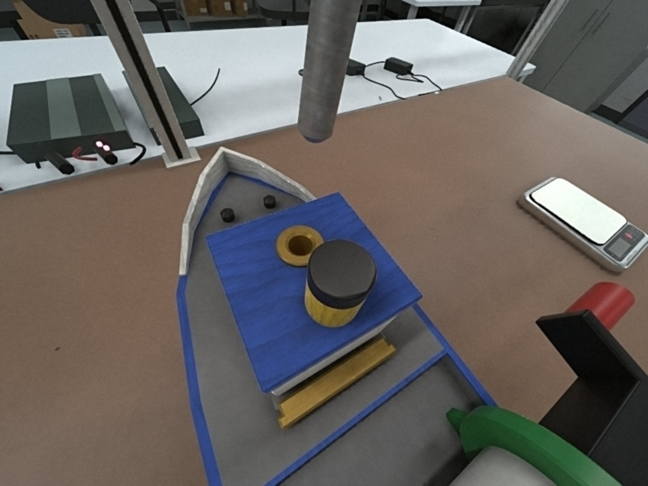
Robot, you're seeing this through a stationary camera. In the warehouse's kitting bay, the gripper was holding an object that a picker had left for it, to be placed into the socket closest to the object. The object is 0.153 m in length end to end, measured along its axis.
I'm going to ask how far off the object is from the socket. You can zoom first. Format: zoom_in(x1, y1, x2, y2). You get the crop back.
zoom_in(130, 0, 490, 360)
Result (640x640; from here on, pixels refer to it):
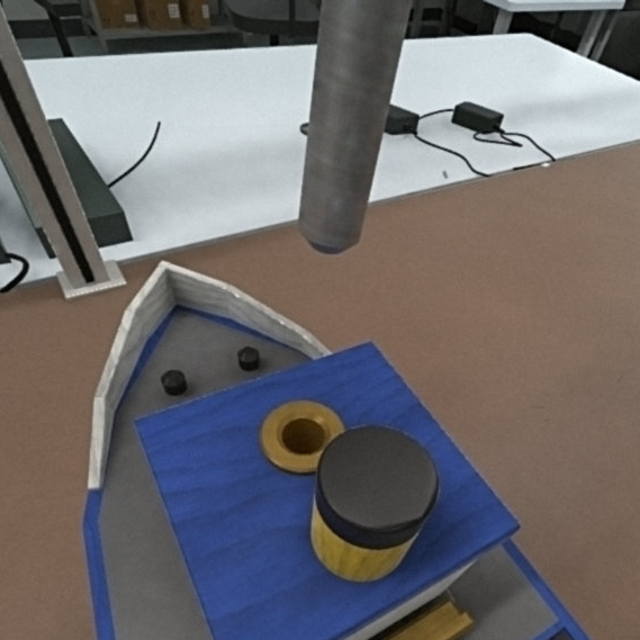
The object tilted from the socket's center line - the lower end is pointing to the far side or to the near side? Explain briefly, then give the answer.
Lower end at x=326, y=245
10 mm back along its center line: x=341, y=159
If it were straight, that would be at x=332, y=162
The difference has a component of 4.7 px to the far side
At about 4.11 px/mm, that's 4.7 / 4.11 = 1.1 mm
Its back end leans asin(1.1 / 10) = 6° that way, so its lower end points to the near side
Answer: near side
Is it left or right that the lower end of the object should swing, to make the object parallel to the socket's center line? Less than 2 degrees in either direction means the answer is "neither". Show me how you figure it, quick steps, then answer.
Lower end at x=326, y=245
10 mm back along its center line: x=341, y=159
If it were straight, that would be at x=332, y=162
The difference has a component of 8.2 px right
At about 9.02 px/mm, that's 8.2 / 9.02 = 0.9 mm
Its back end leans asin(0.9 / 10) = 5° that way, so its lower end points left
Answer: right
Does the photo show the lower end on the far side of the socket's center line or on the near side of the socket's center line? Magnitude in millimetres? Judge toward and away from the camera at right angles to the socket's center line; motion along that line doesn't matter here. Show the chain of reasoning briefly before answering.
Lower end at x=326, y=245, socket at x=303, y=432
Gap along the axis ≈ 37.4 mm
Pushed straight in, it lands at x=314, y=418
Its miss has a component of 14.6 px to the far side
Scale that way ≈ 4.11 px/mm
Offset = 14.6 / 4.11 = 3.6 mm
Answer: 3.6 mm to the far side
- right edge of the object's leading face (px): x=355, y=251
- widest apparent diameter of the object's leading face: 58 px
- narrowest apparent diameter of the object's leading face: 26 px
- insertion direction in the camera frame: [-0.10, 0.57, 0.81]
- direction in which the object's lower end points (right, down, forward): [-0.19, 0.65, 0.73]
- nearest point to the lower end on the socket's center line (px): x=309, y=260
